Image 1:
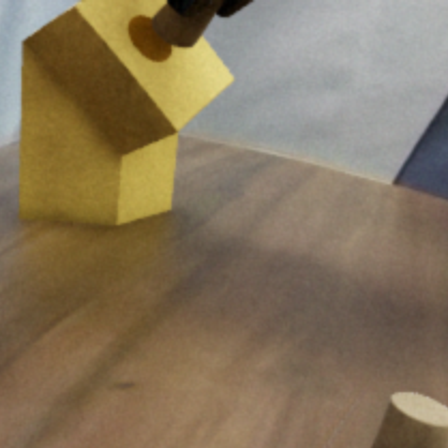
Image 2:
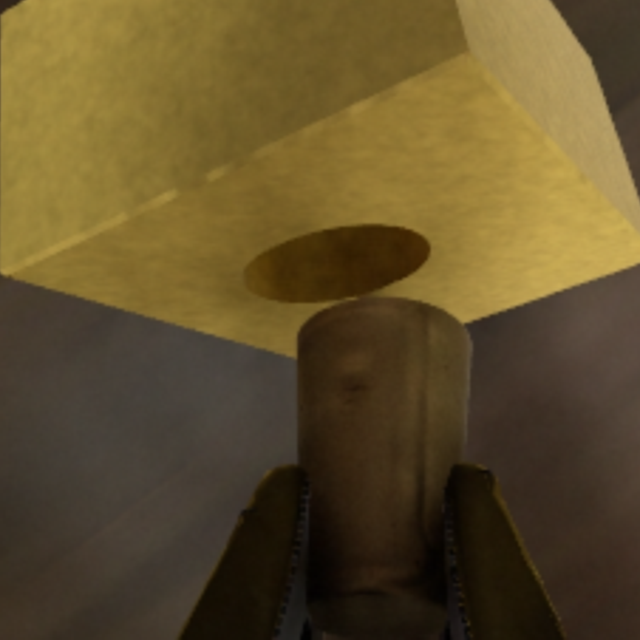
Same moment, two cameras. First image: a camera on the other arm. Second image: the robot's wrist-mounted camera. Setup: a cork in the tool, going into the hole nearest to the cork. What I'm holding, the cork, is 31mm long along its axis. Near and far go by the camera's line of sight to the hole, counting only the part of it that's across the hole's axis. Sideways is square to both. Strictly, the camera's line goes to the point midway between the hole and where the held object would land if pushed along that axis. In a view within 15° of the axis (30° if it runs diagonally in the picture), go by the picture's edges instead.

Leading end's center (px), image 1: (174, 30)
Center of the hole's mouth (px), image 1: (150, 38)
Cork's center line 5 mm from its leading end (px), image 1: (179, 23)
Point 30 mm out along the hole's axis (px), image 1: (200, 12)
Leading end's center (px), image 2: (384, 344)
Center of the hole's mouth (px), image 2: (337, 267)
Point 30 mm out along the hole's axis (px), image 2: (381, 517)
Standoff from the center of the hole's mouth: 1.08 cm
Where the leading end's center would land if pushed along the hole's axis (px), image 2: (368, 262)
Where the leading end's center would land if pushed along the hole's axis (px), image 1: (157, 39)
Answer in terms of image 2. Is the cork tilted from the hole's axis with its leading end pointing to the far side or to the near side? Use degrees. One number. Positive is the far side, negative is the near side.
15
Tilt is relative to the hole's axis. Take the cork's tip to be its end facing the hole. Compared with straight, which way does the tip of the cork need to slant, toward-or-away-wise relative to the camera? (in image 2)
Toward the camera
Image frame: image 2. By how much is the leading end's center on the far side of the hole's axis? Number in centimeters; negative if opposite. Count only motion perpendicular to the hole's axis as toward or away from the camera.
0.03
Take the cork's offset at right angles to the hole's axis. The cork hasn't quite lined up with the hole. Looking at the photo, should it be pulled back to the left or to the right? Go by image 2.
It should be pulled back to the left.
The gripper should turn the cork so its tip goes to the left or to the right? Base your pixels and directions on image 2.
So the tip goes to the left.
